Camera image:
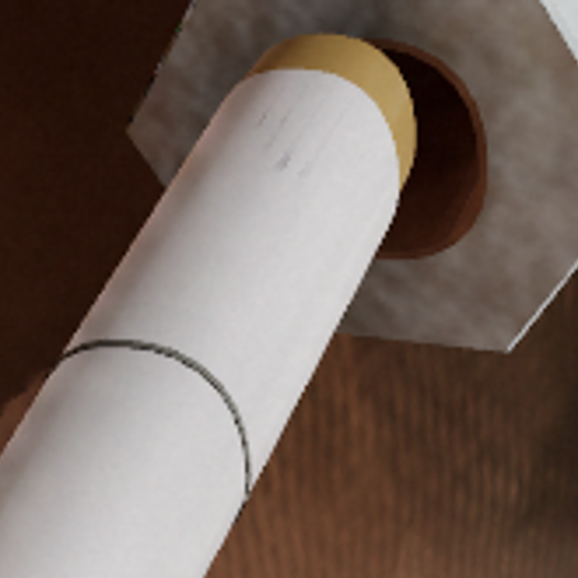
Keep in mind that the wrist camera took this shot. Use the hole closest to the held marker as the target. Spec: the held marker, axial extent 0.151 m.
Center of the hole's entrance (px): [374, 152]
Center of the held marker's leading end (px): [333, 117]
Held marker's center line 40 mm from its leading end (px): [122, 482]
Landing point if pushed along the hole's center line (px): [357, 75]

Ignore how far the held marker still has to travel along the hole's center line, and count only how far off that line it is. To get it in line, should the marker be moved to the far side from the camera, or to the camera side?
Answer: To the far side from the camera, 5 mm.

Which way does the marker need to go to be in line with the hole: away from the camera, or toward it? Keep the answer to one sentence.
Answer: It needs to go away from the camera.
